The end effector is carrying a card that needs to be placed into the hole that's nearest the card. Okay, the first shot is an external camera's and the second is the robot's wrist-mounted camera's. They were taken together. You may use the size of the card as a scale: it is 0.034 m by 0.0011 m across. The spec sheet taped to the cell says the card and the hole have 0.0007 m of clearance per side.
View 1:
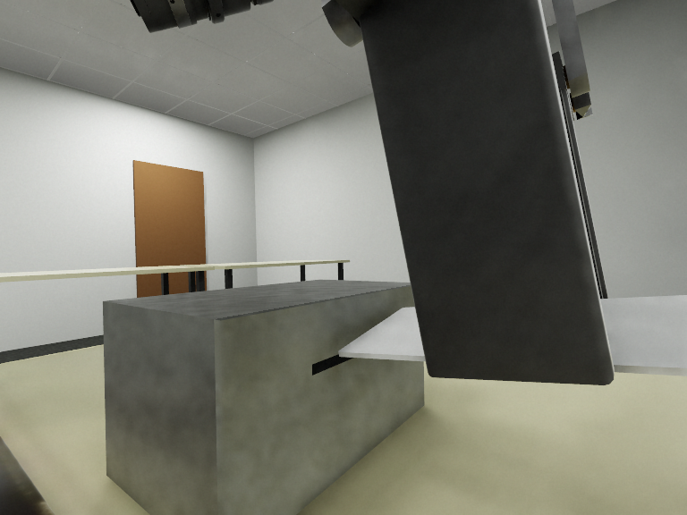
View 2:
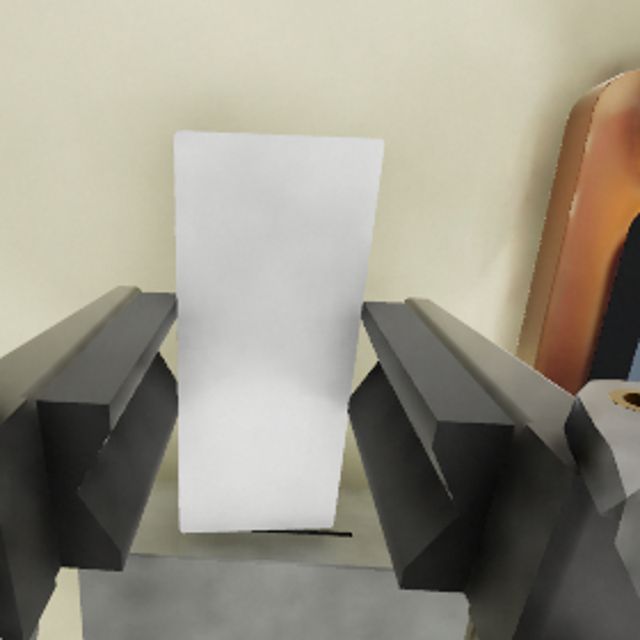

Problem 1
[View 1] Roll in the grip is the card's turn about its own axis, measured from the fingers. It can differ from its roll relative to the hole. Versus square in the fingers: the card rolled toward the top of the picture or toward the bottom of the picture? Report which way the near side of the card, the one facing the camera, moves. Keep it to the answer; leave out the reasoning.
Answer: down
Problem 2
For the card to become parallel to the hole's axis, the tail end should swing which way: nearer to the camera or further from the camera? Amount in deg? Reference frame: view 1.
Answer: further, 2°
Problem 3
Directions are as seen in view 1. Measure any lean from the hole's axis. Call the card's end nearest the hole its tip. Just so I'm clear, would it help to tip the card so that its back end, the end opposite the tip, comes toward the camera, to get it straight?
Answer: No
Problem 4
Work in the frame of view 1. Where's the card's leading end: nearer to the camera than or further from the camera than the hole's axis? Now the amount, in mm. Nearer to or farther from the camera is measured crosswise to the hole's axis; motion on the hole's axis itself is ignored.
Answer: further, 2.5 mm
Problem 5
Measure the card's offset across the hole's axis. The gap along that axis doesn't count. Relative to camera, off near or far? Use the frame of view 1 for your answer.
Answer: Far
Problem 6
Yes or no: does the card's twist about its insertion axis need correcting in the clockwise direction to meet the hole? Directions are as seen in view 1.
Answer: Yes
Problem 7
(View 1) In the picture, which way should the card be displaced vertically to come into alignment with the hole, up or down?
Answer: Down
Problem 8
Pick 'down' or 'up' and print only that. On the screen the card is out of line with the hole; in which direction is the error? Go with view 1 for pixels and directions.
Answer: up
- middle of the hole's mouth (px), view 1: (357, 351)
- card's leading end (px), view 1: (374, 328)
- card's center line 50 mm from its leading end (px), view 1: (610, 327)
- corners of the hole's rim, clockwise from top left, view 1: (312, 364), (390, 334), (390, 342), (312, 375)
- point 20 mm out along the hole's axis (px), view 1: (430, 364)
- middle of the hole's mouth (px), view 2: (275, 530)
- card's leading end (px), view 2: (257, 529)
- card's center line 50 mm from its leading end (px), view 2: (271, 293)
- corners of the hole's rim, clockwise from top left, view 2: (199, 524), (351, 532), (352, 537), (198, 528)
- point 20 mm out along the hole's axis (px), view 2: (280, 447)
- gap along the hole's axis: 2.8 mm
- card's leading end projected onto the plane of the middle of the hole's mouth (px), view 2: (256, 540)
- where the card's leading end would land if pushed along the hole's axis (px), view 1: (366, 327)
